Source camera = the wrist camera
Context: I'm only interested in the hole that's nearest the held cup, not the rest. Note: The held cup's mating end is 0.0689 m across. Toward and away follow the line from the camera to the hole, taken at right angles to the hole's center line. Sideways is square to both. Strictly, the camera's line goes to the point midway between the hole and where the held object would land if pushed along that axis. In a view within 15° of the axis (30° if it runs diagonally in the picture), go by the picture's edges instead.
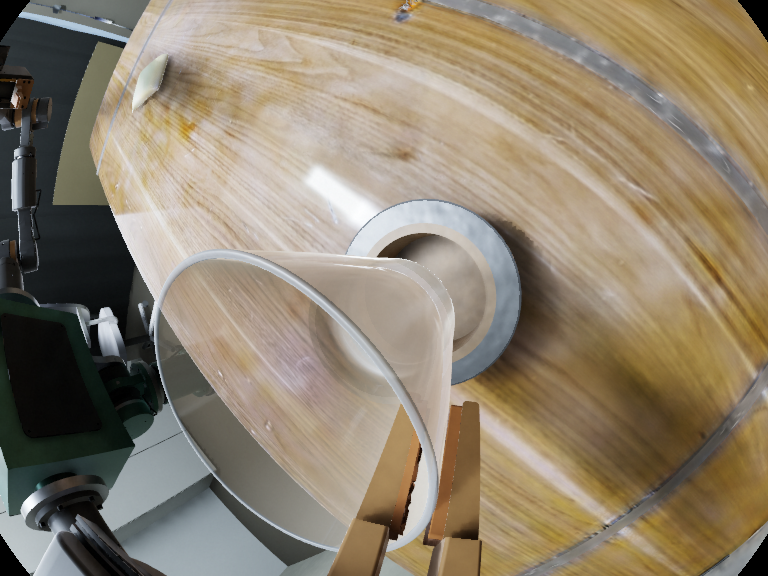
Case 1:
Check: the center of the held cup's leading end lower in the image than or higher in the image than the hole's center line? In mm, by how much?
lower, 2.5 mm
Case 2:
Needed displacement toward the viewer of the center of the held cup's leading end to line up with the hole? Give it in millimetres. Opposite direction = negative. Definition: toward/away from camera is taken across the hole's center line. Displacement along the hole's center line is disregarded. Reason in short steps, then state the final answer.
Leading end at (398, 314), hole at (422, 297)
Gap along the axis ≈ 15.6 mm
Pushed straight in, it lands at (408, 309)
Its miss has a component of 17.5 px away from the viewer
Scale that way ≈ 1.68 px/mm
Offset = 17.5 / 1.68 = 10.4 mm
=> 10.4
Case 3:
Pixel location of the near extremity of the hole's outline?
(478, 266)
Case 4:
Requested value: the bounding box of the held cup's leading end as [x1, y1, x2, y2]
[349, 258, 455, 365]
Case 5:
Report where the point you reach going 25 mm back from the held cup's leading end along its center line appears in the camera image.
(379, 331)
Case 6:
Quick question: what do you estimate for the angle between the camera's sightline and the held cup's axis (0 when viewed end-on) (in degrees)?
27 degrees
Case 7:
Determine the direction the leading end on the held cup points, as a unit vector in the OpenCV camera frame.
[0.38, -0.22, 0.90]
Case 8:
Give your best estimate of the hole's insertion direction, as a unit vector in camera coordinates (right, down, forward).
[0.40, -0.12, 0.91]
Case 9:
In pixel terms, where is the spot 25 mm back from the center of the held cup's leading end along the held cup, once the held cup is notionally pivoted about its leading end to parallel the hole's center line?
(379, 325)
